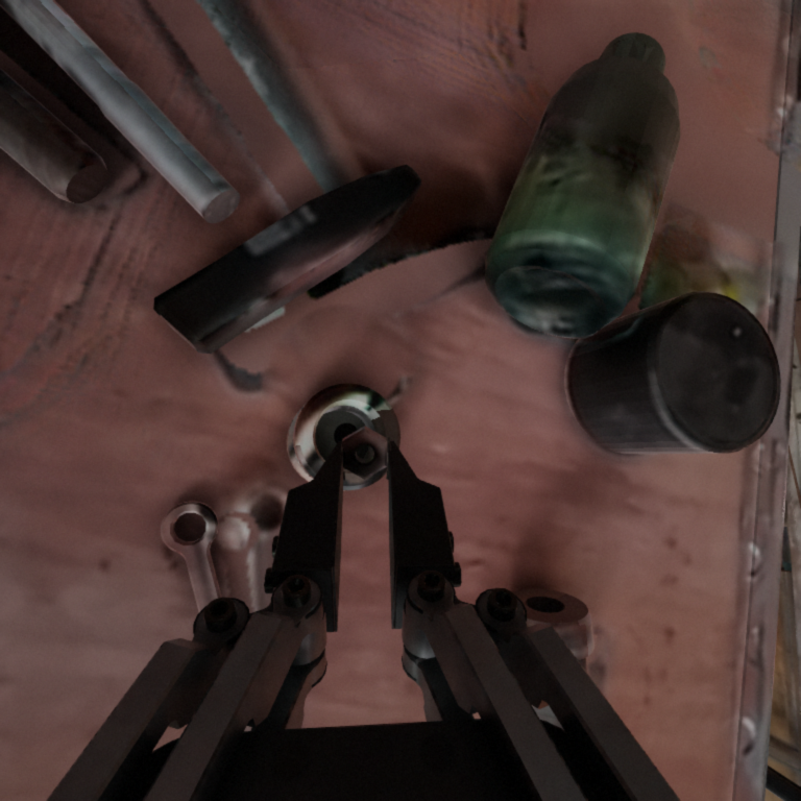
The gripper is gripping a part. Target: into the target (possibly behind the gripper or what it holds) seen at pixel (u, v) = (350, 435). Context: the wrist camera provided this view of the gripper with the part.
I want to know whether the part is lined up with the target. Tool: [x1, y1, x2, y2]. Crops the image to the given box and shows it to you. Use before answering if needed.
[260, 350, 430, 520]
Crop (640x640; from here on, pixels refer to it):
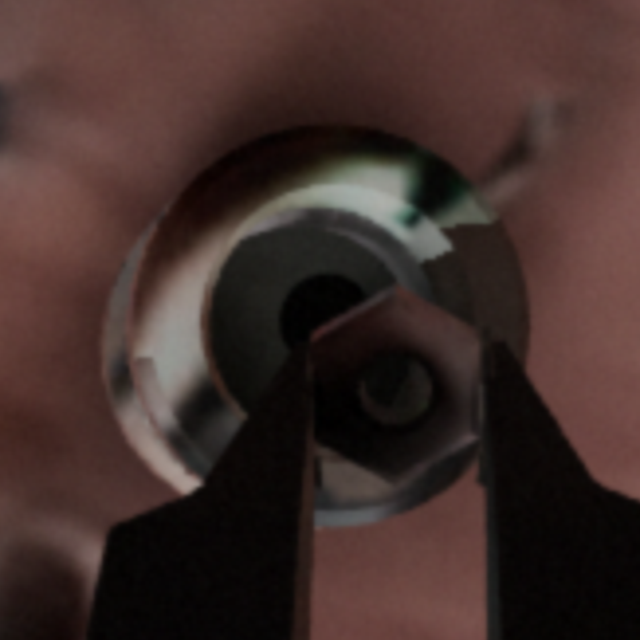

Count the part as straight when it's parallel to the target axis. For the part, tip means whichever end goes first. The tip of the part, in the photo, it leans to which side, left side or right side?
right

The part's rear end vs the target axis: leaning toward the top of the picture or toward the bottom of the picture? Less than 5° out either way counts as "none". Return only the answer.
down

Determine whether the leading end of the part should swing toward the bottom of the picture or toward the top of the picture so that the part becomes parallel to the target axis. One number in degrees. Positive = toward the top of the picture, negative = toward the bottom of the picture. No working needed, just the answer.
-9

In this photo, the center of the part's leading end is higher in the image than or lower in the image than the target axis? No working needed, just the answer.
lower

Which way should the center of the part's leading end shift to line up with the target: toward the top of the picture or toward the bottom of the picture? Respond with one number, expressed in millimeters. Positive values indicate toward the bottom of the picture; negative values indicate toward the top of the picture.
-5.0

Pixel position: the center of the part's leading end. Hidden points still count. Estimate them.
[395, 373]

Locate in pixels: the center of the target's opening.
[341, 321]

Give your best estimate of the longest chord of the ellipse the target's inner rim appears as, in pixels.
272

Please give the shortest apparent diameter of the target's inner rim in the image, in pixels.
266

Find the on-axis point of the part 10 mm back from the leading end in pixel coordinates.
[395, 391]

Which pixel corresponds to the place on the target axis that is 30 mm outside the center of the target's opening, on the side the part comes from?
[411, 303]

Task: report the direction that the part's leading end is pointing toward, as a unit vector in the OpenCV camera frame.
[-0.07, -0.03, 1.00]

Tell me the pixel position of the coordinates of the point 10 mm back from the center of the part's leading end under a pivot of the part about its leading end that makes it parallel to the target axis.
[421, 371]

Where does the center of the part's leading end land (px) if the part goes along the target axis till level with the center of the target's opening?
[370, 376]

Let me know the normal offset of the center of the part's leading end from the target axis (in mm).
5.8
